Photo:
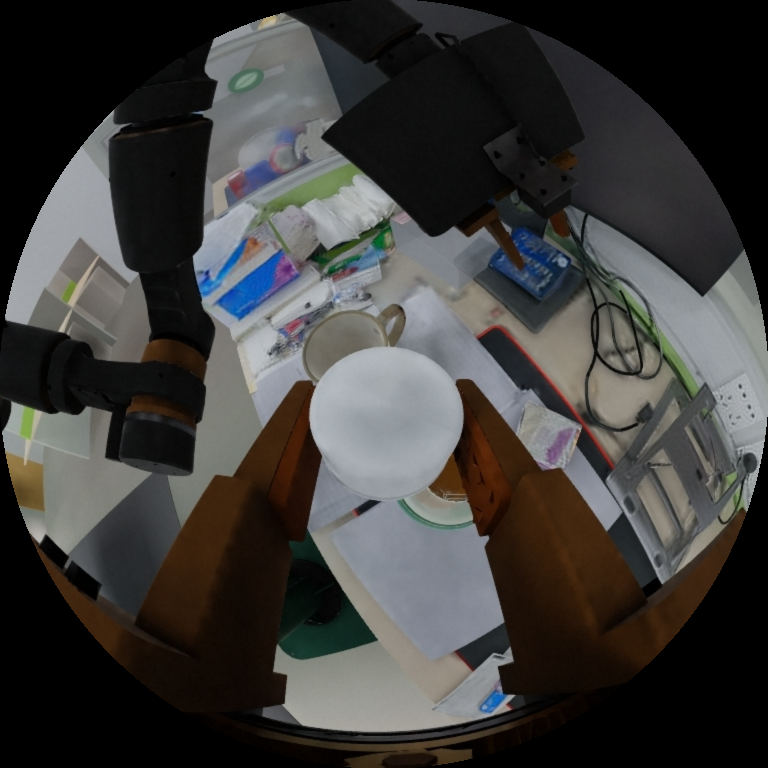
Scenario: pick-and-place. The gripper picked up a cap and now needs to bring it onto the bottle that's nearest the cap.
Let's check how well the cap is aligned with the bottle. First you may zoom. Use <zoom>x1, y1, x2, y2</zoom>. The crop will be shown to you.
<zoom>200, 270, 530, 600</zoom>
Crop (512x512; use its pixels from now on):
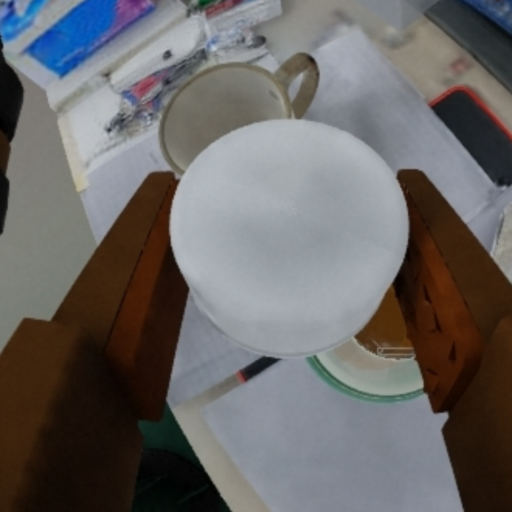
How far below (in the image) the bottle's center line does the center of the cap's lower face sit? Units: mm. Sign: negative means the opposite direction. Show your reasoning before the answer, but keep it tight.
Leading end at x=288, y=259, bottle at x=403, y=301
Gap along the axis ≈ 28.7 mm
Pushed straight on, it lands at x=309, y=281
Its miss has a component of 24.2 px toward the top of the picture
Scale that way ≈ 4.58 px/mm
Offset = 24.2 / 4.58 = 5.3 mm
Answer: -5.3
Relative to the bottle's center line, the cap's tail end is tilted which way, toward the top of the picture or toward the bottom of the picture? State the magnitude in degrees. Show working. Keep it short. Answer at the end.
Leading end at x=288, y=259
10 mm back along its center line: x=289, y=229
If it were straight, that would be at x=275, y=245
The difference has a component of 15.9 px toward the top of the picture
At about 7.55 px/mm, that's 15.9 / 7.55 = 2.1 mm
Its tail end leans asin(2.1 / 10) = 12° that way, so its leading end points toward the bottom of the picture
Answer: 12 deg up
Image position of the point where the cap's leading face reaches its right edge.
x=387, y=261
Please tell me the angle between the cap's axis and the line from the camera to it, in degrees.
22
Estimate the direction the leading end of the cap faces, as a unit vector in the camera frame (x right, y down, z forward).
[-0.01, 0.56, 0.83]
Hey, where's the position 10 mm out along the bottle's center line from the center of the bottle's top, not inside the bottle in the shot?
x=408, y=297
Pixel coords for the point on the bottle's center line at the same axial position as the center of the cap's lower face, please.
x=424, y=287
